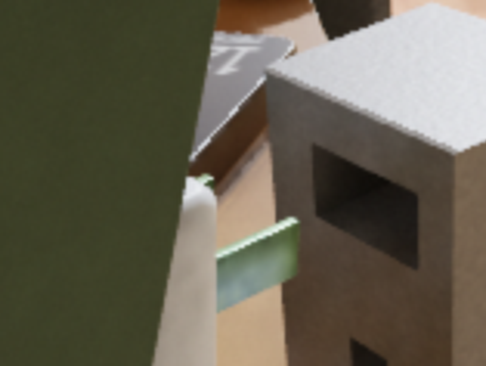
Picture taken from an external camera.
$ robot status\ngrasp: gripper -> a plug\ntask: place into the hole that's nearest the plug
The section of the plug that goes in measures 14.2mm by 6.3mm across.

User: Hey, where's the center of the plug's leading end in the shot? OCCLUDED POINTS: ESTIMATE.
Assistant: (251, 223)
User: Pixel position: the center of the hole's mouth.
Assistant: (363, 205)
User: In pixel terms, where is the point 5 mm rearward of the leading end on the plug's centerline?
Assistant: (216, 239)
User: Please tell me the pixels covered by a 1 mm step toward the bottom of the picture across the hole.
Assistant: 9.4
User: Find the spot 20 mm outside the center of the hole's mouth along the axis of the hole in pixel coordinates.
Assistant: (211, 274)
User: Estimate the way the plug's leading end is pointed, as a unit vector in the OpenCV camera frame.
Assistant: [0.77, -0.37, 0.52]
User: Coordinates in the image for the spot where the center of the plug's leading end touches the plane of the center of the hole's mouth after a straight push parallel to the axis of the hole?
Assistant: (344, 182)
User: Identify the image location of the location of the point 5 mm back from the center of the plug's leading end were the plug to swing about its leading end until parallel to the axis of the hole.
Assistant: (212, 240)
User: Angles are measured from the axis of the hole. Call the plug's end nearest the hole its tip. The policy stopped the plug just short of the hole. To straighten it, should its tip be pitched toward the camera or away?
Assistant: Its tip should be pitched toward the camera.
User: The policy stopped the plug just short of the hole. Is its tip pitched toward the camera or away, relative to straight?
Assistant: Its tip is pitched away from the camera.
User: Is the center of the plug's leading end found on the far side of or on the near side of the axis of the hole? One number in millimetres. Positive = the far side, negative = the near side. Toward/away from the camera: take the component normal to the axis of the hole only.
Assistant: +2
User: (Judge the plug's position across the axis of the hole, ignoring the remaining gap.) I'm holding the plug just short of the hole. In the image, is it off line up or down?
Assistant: up
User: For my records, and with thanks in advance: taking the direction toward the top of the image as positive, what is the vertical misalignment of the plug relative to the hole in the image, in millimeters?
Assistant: +3 mm
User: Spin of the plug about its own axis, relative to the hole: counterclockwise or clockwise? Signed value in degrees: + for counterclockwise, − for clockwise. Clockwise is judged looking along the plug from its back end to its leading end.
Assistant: -3
